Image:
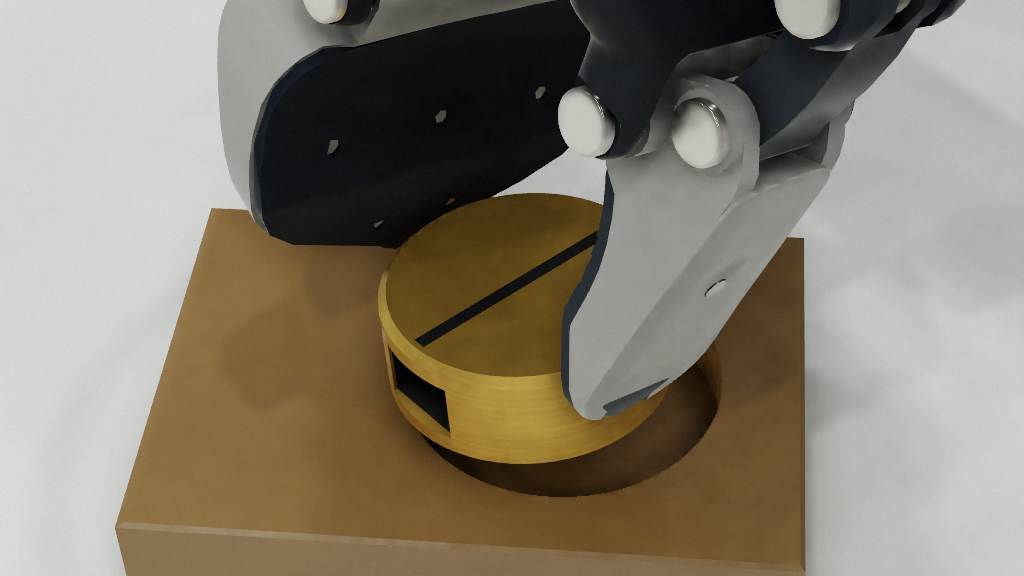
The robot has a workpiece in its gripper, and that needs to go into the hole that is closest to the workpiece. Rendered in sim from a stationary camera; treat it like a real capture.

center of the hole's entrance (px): (562, 373)
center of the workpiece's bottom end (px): (532, 366)
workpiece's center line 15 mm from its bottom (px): (524, 285)
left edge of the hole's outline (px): (402, 375)
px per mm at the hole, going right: 7.0
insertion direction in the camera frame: [0.02, 0.72, 0.70]
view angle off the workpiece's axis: 47°
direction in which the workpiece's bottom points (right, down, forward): [0.07, 0.75, 0.66]
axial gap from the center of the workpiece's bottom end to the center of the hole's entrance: 6.4 mm
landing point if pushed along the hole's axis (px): (532, 397)

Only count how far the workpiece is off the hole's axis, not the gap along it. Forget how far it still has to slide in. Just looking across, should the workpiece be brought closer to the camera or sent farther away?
farther away

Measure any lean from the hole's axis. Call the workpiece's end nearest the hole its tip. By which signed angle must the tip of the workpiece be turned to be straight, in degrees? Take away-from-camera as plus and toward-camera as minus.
+3°

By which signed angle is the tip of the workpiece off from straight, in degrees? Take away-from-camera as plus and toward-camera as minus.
-3°

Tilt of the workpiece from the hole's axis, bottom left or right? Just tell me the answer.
right

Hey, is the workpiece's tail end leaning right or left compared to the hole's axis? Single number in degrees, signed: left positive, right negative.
3
